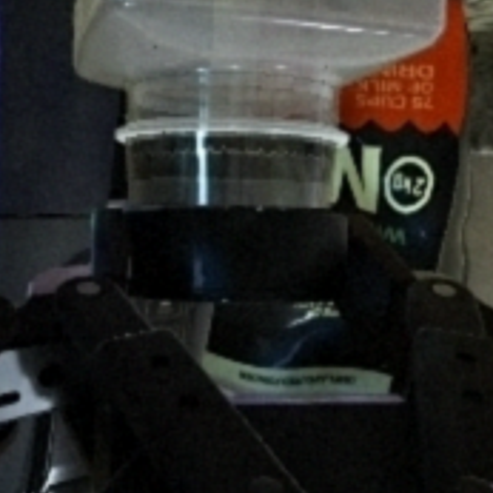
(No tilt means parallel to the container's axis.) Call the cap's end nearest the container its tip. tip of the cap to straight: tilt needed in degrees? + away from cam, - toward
-3°
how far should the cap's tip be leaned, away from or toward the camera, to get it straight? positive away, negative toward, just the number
-3°
